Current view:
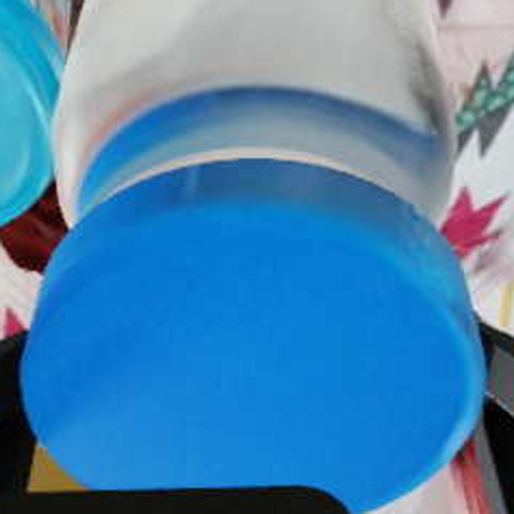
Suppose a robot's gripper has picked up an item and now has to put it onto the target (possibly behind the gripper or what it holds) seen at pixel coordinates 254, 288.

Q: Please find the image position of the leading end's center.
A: (256,327)
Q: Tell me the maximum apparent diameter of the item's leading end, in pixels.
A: 430 px
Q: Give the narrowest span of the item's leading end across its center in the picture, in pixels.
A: 297 px
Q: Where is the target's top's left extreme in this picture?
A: (69,286)
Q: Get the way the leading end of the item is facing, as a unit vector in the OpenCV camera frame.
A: [-0.03, -0.62, 0.79]
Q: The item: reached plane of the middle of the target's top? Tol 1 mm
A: no
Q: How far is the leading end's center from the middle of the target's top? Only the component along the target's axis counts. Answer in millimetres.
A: 14.8 mm
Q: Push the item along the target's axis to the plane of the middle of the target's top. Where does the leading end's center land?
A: (257,268)
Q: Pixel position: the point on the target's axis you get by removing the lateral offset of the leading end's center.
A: (253,347)
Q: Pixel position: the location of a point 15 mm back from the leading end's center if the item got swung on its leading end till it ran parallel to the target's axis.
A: (255,395)
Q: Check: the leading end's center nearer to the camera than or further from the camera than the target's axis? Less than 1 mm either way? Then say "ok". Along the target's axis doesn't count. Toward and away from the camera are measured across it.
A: nearer
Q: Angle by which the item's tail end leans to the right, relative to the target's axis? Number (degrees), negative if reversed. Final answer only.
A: 0
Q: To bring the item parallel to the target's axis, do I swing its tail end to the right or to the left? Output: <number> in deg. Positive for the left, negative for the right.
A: 0
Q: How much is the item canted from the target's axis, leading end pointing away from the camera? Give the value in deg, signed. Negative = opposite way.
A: 2
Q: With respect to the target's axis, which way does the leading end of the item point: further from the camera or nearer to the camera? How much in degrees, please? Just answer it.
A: further, 2°
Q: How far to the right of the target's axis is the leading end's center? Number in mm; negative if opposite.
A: 0.5
